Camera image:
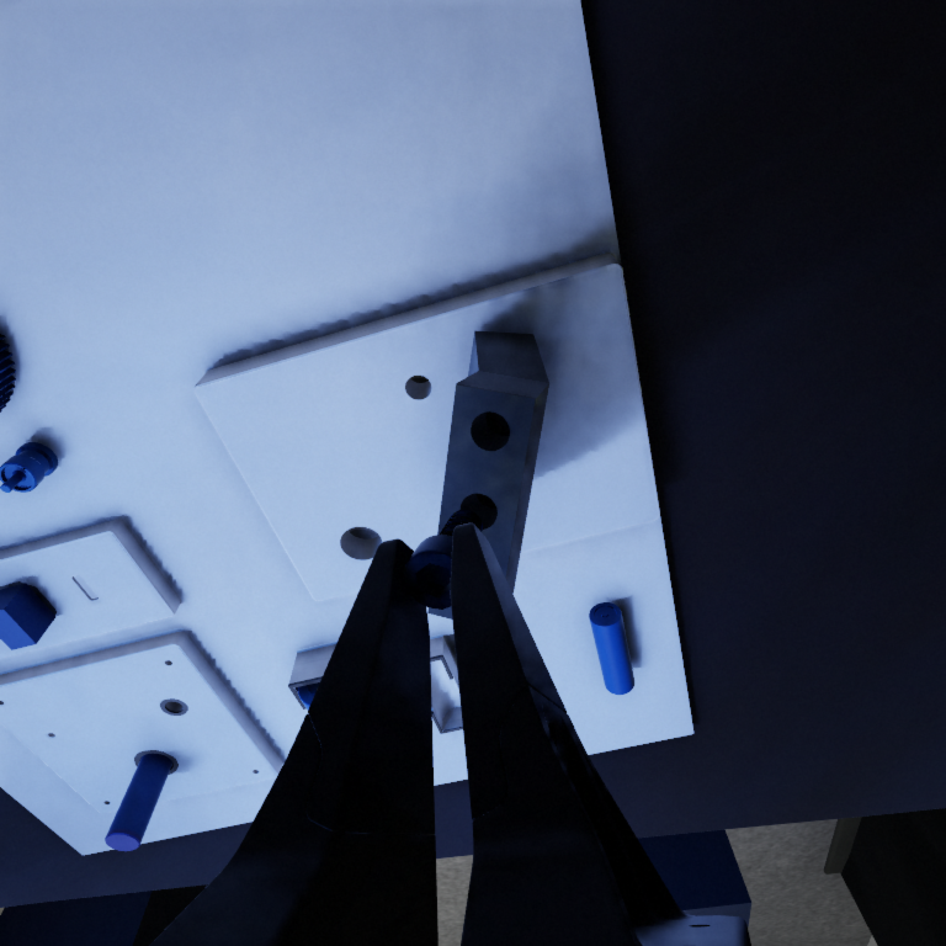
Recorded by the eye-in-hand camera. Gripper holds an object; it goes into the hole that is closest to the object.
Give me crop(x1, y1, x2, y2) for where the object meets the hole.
crop(390, 400, 580, 590)
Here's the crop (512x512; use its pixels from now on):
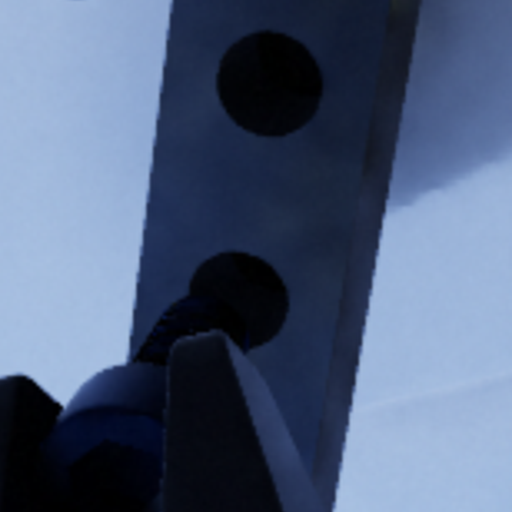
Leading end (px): (203, 336)
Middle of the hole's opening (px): (237, 300)
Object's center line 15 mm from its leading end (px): (162, 408)
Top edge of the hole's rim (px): (238, 251)
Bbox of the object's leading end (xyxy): [158, 292, 249, 379]
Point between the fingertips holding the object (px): (112, 381)
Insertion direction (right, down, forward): [0.24, -0.28, 0.93]
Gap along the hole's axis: 19.4 mm
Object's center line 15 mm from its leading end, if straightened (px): (154, 405)
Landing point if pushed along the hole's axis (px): (255, 264)

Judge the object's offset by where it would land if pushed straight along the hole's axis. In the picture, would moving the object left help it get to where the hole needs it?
Yes

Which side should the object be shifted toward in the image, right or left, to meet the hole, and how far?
Left, 1.7 mm

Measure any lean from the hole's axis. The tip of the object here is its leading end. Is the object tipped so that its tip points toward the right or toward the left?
Its tip points toward the left.

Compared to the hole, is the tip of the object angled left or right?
Left.

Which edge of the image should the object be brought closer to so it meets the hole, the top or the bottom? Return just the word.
bottom

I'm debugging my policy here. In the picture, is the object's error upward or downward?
Upward
